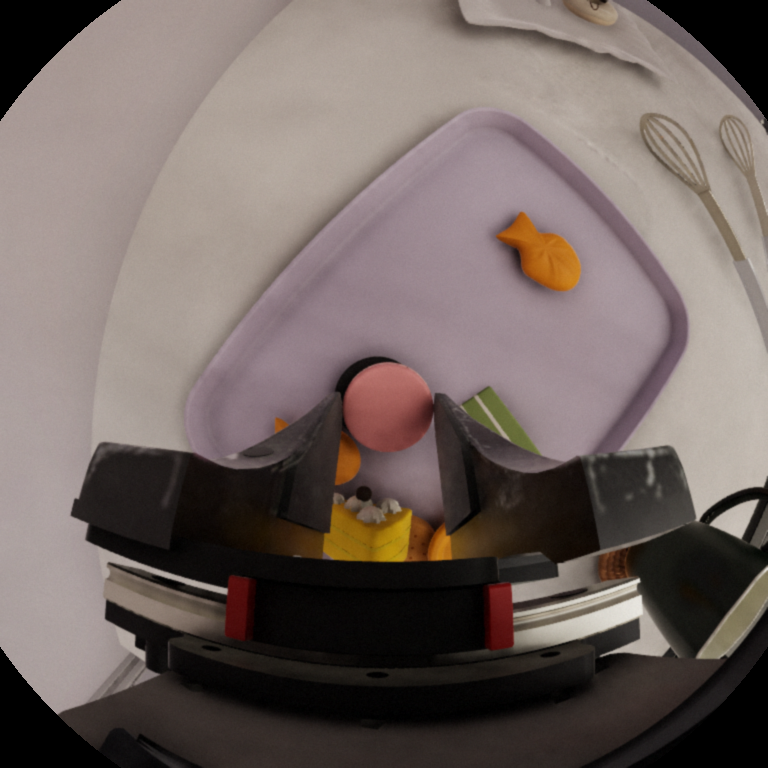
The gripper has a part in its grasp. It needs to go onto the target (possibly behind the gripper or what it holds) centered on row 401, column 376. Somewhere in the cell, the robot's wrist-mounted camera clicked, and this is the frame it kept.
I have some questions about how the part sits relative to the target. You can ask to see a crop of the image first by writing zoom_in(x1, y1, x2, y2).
zoom_in(300, 310, 480, 490)
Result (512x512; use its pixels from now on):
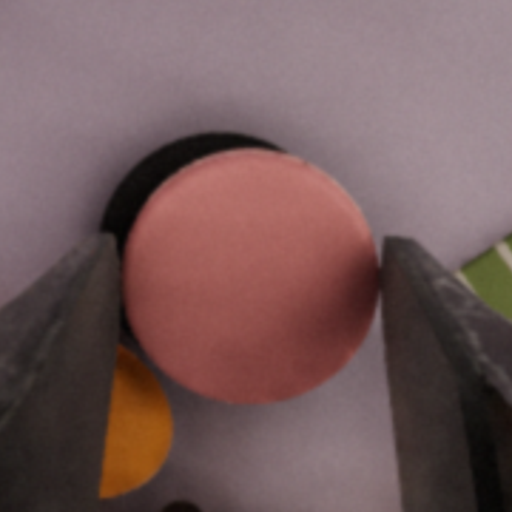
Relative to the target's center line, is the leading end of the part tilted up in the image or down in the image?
up
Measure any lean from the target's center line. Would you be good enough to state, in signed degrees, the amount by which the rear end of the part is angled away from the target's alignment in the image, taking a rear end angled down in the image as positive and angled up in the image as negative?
+6°
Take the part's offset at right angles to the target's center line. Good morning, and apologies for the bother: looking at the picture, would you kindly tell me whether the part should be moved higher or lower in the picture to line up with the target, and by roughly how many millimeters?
Higher, by 1.2 mm
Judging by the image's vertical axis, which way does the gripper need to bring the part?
Up
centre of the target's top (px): (218, 259)
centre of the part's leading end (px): (251, 270)
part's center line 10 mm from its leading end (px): (249, 285)
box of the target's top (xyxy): [96, 133, 343, 379]
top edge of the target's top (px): (218, 132)
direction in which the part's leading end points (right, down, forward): [0.03, -0.20, 0.98]
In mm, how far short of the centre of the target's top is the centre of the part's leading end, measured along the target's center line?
Can't tell exactly from nearly end-on: about 0 to 8 mm. A side view would help.
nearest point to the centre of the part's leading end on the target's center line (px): (216, 263)
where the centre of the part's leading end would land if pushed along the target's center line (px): (252, 265)
